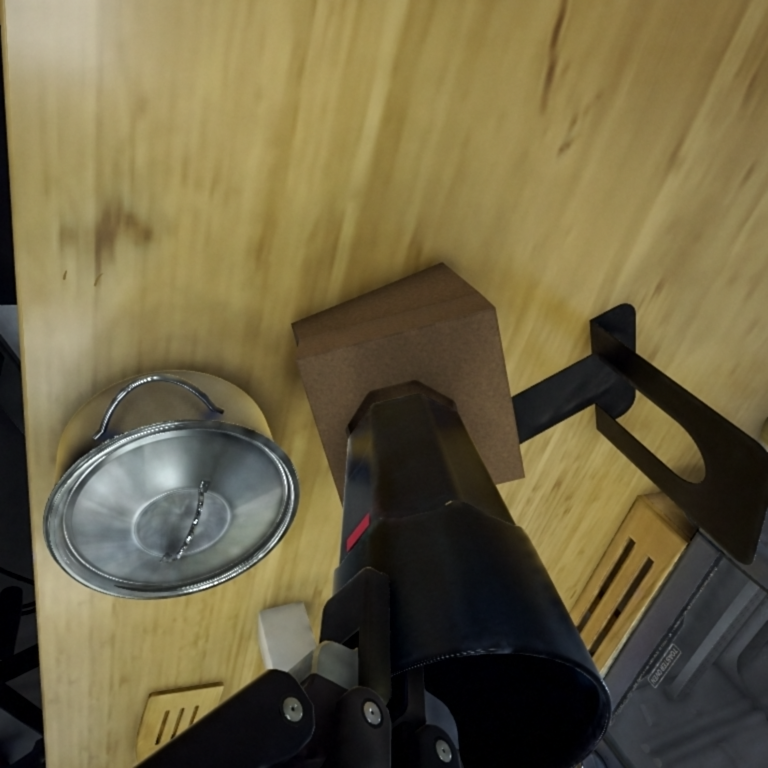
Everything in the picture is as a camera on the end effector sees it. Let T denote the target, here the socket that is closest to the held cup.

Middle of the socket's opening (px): (405, 436)
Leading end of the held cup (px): (407, 441)
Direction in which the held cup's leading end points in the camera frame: [-0.09, -0.51, 0.85]

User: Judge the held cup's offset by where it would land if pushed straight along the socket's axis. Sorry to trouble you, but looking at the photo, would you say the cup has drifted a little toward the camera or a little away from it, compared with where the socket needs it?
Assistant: toward
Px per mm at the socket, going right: 2.0
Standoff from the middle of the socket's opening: 0.0284 m
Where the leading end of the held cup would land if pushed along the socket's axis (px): (401, 416)

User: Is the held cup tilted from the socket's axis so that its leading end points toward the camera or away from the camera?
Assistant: Toward

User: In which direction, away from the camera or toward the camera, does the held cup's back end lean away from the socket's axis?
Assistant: Away
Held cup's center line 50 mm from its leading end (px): (423, 519)
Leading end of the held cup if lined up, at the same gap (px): (411, 462)
